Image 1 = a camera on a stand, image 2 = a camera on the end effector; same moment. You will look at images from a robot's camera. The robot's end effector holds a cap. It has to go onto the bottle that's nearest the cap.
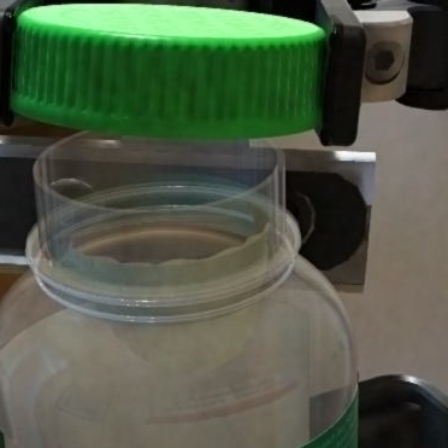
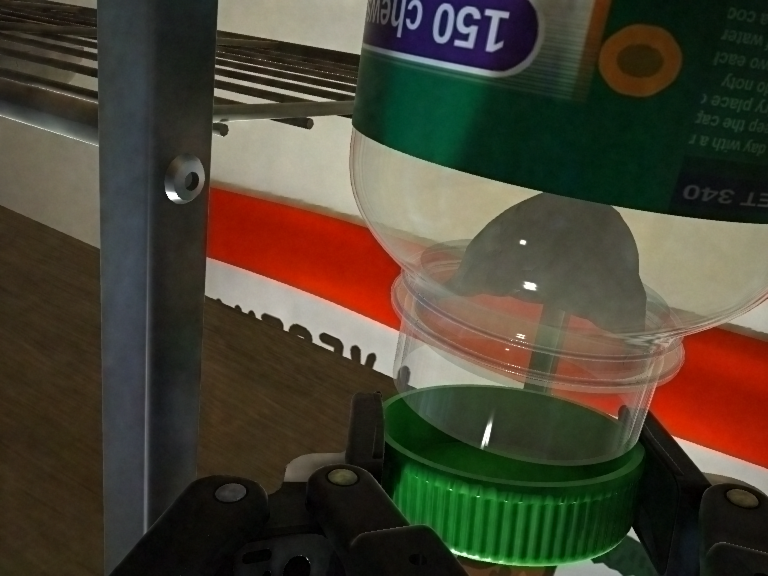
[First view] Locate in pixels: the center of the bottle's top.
(158, 160)

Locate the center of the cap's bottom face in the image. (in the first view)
(165, 110)

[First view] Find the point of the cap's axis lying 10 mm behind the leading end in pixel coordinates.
(168, 56)

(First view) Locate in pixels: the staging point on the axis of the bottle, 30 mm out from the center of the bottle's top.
(151, 12)

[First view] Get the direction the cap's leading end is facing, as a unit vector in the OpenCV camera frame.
[-0.05, 0.96, 0.28]

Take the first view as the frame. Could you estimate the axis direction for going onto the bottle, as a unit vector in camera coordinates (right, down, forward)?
[0.05, 0.89, 0.46]

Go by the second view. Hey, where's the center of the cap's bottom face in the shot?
(504, 426)

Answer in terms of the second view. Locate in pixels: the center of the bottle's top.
(513, 391)

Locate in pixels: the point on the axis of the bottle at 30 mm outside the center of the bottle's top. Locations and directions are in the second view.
(484, 510)

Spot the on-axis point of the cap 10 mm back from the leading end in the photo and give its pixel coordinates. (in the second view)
(500, 468)

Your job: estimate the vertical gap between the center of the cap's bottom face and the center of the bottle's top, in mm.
13.9

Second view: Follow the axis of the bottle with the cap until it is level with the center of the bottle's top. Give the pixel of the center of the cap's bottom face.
(518, 371)

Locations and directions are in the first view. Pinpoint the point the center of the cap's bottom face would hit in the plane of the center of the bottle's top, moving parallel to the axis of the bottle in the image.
(168, 178)

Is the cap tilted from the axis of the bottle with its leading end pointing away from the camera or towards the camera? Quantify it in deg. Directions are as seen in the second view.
10° away

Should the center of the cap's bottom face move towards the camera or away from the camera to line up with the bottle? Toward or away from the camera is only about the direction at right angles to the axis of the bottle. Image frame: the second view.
Towards

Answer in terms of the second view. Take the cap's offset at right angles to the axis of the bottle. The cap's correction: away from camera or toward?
Toward the camera.

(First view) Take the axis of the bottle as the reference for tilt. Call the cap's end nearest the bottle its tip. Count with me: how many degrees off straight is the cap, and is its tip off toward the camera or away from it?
11 degrees, toward the camera.
